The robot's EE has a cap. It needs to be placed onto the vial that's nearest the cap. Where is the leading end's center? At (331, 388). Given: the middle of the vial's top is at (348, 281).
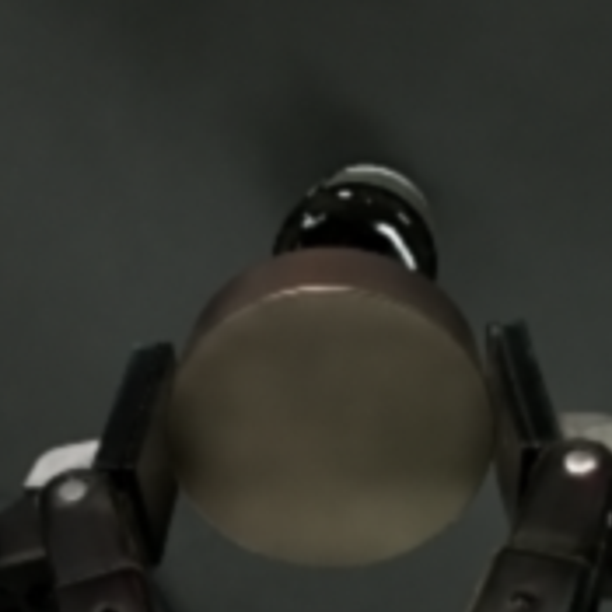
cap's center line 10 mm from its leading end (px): (330, 417)
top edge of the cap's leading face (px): (331, 246)
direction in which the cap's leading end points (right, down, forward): [0.03, -0.37, 0.93]
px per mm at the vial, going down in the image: 2.8
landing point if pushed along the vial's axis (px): (375, 242)
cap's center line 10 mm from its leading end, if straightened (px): (325, 406)
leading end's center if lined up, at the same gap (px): (279, 457)
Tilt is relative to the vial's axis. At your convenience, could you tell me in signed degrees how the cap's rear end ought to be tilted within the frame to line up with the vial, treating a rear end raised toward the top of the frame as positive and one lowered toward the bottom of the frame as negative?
+11°
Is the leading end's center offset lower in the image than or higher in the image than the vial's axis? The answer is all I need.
higher
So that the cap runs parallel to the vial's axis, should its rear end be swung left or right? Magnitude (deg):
left, 4 degrees
